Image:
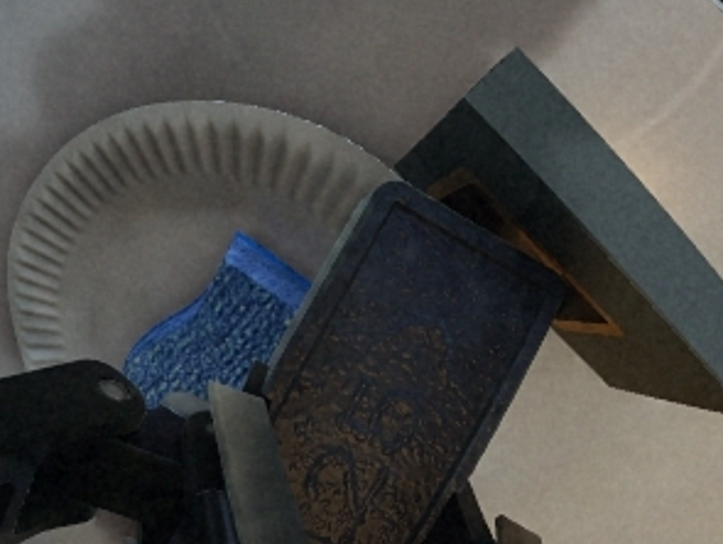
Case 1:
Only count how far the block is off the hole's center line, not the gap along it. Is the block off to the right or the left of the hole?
It's off to the left.

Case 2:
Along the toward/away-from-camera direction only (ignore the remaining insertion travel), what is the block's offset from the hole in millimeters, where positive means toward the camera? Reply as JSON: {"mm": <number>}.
{"mm": 12.9}

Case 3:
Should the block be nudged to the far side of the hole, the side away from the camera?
Yes

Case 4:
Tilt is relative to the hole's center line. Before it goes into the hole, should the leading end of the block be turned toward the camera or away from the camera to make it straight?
away

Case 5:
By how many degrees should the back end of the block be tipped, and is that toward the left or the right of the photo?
15°, toward the left.

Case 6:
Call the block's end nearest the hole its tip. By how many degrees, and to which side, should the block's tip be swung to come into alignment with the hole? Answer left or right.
15 degrees, right

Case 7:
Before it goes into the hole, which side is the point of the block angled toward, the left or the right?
It's angled toward the left.
